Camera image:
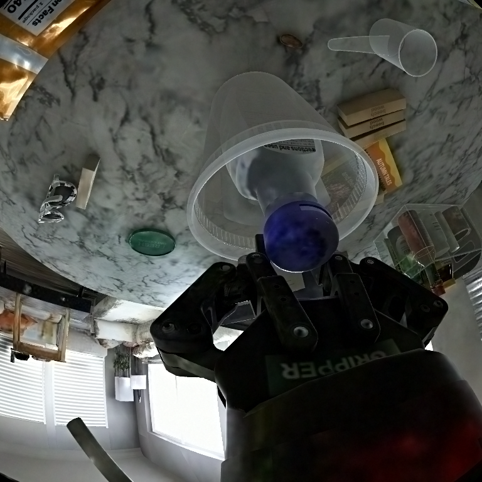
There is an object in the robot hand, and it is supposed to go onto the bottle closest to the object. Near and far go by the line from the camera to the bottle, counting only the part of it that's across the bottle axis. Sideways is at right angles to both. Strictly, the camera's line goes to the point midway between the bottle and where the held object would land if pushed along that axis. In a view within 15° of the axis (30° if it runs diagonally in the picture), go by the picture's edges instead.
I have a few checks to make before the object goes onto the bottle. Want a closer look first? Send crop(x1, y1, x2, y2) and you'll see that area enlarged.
crop(250, 160, 350, 260)
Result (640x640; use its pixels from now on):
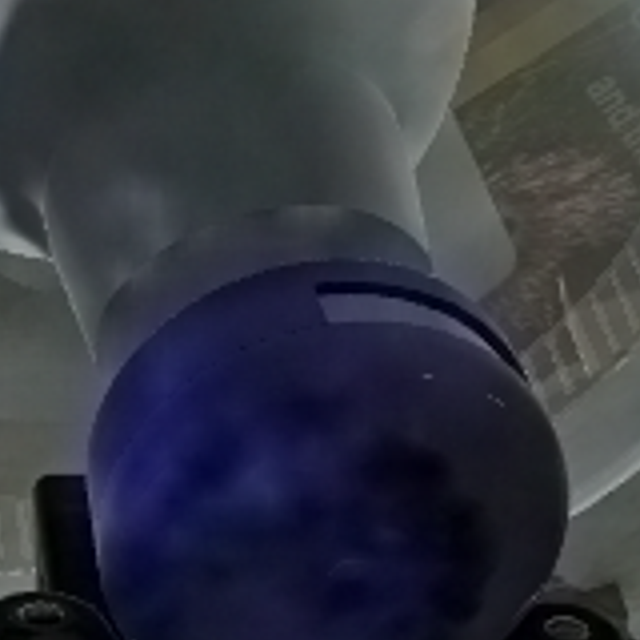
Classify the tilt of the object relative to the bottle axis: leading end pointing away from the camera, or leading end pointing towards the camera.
Away
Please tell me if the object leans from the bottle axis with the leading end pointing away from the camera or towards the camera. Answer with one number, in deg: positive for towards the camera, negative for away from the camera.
-19
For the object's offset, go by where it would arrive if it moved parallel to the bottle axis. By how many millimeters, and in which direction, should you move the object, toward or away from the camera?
9.0 mm toward the camera
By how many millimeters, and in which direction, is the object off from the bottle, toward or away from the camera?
9.0 mm away from the camera
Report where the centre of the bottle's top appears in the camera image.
[267, 327]
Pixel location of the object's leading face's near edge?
[255, 269]
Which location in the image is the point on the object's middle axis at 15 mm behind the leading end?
[348, 570]
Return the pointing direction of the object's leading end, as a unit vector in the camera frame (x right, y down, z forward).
[-0.01, -0.65, 0.76]
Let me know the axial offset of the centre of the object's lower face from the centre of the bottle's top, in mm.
8.0 mm
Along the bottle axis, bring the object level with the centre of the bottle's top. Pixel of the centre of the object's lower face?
[290, 381]
